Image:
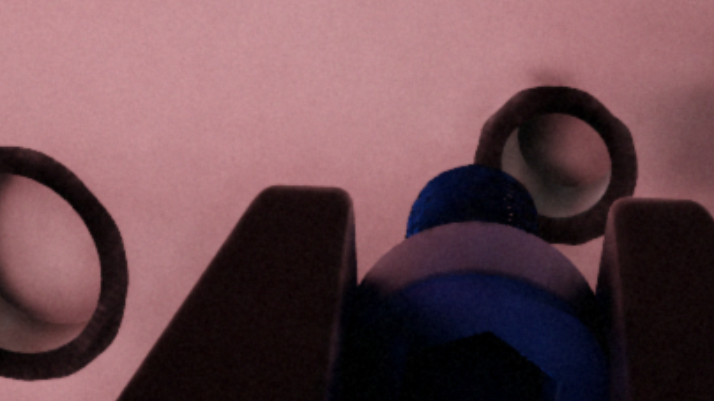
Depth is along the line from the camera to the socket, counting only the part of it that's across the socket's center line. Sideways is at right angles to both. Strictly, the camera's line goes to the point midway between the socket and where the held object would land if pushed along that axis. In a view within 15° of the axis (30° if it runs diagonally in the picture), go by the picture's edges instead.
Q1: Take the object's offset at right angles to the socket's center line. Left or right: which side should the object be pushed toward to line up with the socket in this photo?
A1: right
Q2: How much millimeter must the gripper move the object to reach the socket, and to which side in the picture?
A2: 3 mm to the right
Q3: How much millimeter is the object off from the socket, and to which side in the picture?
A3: 3 mm to the left
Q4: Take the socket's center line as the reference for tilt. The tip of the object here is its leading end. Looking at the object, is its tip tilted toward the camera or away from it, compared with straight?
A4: away
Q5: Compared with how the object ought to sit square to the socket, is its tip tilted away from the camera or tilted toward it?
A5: Away from the camera
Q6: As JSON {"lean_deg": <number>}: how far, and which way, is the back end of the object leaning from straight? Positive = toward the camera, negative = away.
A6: {"lean_deg": 4.8}
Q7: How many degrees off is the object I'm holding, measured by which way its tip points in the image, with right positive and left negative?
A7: -8.5°
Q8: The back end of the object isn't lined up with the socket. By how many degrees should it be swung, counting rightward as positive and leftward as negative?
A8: -8.5°
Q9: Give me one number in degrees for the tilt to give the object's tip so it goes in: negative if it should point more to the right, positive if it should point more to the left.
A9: -8.5°
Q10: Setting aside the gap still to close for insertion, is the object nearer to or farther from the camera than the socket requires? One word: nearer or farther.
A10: nearer
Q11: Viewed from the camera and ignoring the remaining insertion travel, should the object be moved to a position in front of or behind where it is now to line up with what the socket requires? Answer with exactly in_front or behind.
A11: behind
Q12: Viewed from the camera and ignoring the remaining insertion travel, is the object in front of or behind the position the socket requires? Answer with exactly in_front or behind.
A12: in_front
